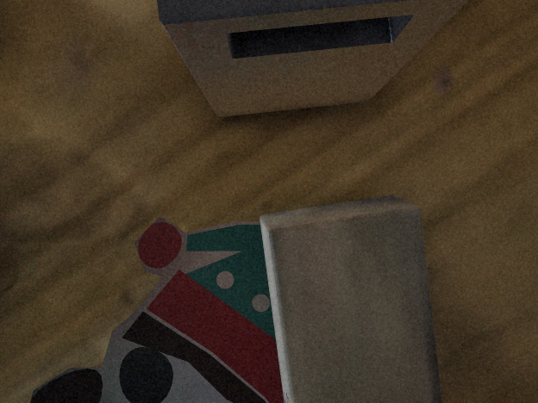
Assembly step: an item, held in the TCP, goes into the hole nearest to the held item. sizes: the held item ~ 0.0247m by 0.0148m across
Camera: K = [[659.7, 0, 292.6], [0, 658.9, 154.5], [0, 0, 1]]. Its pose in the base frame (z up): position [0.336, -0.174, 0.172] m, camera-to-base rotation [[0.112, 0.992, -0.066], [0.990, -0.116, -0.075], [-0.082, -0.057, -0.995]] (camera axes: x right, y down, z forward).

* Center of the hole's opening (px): (316, 38)
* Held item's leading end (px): (336, 210)
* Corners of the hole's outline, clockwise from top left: (225, 33), (415, 14), (393, 42), (232, 58)
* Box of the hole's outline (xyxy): [225, 14, 415, 58]
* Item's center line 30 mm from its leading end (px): (357, 382)
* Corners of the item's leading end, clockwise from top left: (258, 214), (393, 193), (422, 206), (268, 230)
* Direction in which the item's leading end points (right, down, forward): [-0.13, -0.99, -0.10]
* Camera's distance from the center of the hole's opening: 9.8 cm
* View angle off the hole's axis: 76.5°
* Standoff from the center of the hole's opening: 26 mm
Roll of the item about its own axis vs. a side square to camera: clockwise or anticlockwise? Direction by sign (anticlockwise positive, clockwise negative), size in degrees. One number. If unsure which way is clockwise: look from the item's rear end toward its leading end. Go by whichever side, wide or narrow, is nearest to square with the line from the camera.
-11.4
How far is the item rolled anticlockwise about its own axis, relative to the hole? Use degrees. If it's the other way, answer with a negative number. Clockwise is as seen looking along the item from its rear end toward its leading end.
-5.7
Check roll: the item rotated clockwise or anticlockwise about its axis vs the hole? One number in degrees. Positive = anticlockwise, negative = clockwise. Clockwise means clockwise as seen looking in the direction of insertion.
-5.7
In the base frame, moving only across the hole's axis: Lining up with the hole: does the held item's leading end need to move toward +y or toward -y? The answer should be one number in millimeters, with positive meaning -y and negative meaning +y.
0
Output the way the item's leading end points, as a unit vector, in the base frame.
[-0.99, 0.00, 0.16]
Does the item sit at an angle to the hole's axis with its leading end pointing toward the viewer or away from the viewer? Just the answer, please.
Toward
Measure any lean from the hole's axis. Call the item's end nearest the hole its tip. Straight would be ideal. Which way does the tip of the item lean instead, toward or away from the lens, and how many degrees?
Toward the lens, 9.3°
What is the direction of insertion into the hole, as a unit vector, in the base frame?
[-1.00, 0.00, 0.00]
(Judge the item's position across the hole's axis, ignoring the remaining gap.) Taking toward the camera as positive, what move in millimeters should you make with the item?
15 mm
